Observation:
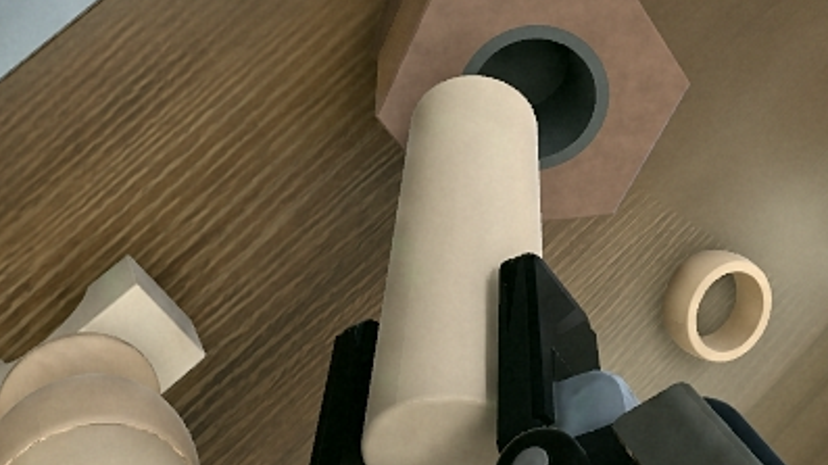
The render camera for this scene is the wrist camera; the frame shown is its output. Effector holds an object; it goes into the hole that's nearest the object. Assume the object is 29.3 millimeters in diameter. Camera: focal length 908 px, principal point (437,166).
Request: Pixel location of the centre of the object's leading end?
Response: (473,127)
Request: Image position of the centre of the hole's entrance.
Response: (533,100)
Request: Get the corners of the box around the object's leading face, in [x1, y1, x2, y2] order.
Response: [411, 73, 536, 176]
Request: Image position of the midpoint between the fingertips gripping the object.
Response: (459,322)
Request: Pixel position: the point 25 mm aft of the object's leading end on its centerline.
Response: (469,194)
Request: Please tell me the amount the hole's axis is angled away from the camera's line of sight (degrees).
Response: 20.6
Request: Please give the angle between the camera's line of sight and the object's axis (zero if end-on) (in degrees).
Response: 34.7
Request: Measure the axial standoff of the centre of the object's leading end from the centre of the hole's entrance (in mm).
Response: 15.2
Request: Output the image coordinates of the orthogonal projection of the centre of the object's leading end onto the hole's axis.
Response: (542,121)
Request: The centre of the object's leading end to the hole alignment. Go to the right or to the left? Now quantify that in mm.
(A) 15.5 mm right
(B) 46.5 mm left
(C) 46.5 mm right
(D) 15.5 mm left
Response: A
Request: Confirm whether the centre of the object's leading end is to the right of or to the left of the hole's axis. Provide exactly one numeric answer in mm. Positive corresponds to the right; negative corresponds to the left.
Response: -15.5
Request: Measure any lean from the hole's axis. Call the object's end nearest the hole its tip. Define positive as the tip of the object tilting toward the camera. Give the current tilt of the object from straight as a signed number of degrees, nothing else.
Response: 11.7
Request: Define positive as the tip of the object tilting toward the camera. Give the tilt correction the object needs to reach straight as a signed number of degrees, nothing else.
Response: -11.7
